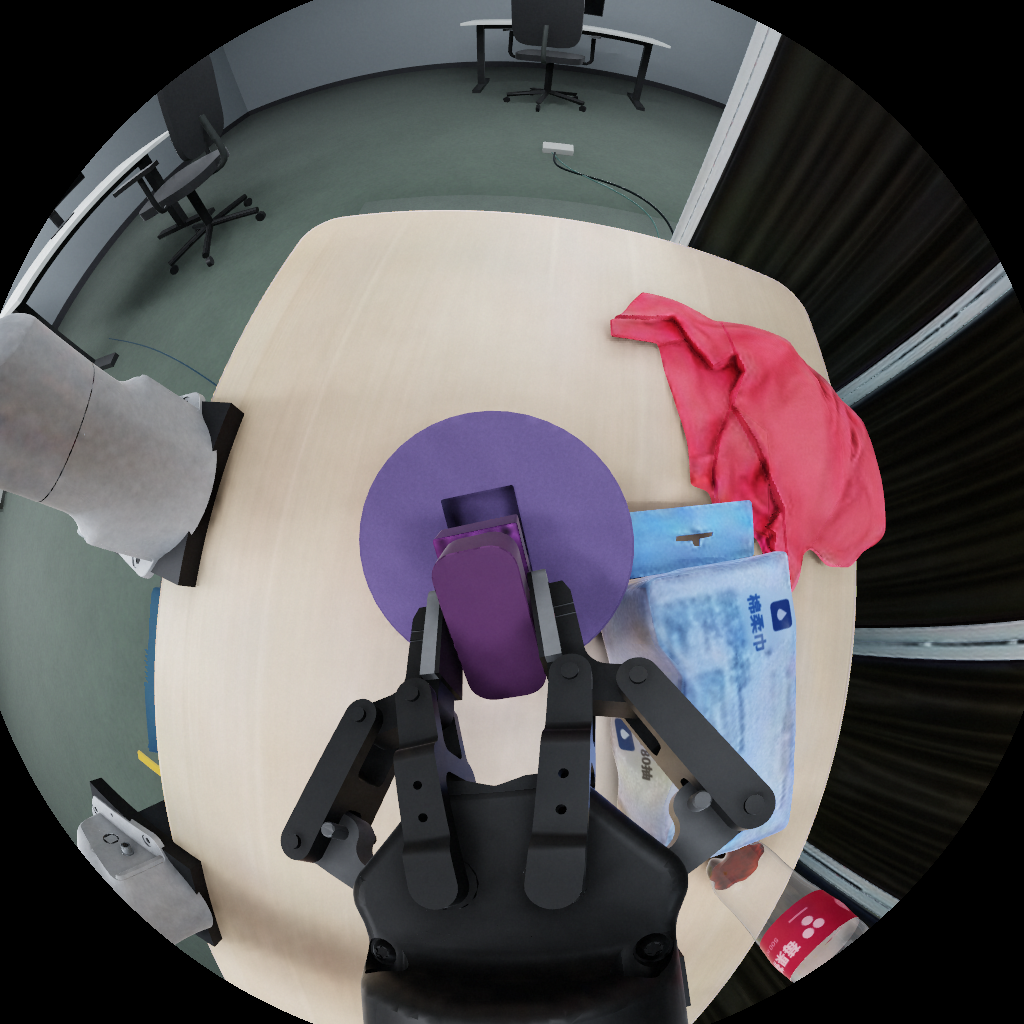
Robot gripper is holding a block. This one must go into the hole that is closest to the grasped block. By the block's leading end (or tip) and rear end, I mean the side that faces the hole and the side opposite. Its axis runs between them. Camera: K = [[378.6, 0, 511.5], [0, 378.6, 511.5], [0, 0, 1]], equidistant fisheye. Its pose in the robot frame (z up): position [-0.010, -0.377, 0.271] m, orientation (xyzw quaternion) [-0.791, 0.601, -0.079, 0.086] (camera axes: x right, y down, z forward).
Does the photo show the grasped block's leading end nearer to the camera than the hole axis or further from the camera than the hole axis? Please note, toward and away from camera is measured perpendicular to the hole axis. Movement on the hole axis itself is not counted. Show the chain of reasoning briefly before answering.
Leading end at (497, 593), hole at (492, 557)
Gap along the axis ≈ 34.1 mm
Pushed straight in, it lands at (502, 565)
Its miss has a component of 5.1 px further from the camera
Scale that way ≈ 1.89 px/mm
Offset = 5.1 / 1.89 = 2.7 mm
Answer: further
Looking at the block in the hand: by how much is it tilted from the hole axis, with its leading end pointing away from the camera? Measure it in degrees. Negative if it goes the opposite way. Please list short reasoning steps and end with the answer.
If it were straight, the block would be seen about 24° from end-on
It's seen about 25° from end-on
Its rear end leans 25 - 24 = 1° further from the camera, so its leading end points nearer to the camera
Answer: -1
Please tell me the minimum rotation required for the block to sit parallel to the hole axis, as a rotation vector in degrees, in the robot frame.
[0, 0, 0]
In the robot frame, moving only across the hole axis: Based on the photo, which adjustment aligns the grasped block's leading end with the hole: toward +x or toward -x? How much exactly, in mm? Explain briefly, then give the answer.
Move to the right ≈ -5.8 mm, along [0.05, -1.00, -0.04]
Move further from the camera ≈ -2.7 mm, along [-0.90, -0.03, -0.43]
x: -5.8 × 0.05 + -2.7 × -0.9 = 2.1 mm
Answer: +x, 2.1 mm
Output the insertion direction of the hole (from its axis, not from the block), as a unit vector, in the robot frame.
[0.43, 0.06, -0.90]
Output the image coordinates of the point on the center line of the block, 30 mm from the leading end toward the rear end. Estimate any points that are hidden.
(491, 628)
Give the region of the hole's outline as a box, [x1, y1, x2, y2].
[440, 483, 541, 622]
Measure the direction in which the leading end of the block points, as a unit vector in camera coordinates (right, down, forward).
[0.03, -0.21, 0.98]
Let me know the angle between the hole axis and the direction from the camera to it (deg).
19°
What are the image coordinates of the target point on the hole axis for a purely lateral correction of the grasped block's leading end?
(485, 584)
